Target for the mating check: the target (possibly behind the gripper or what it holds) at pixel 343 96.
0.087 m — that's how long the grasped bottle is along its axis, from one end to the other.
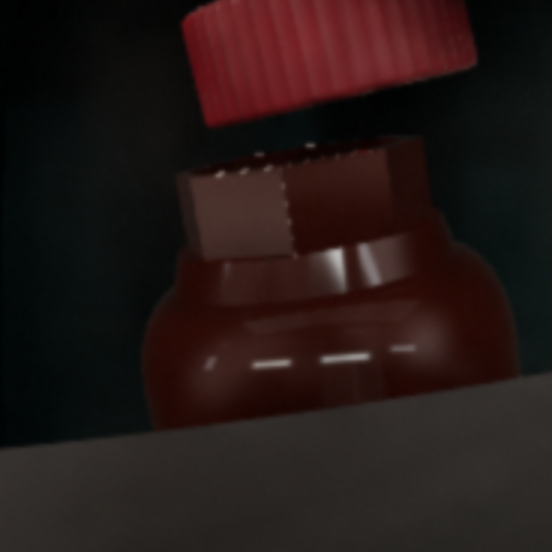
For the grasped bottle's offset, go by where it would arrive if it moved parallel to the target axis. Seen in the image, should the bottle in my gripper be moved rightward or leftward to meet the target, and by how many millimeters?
Rightward, 7 mm

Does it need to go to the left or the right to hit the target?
right

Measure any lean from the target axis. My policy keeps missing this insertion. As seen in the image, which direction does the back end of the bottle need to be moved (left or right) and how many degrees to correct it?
Right, 5 degrees
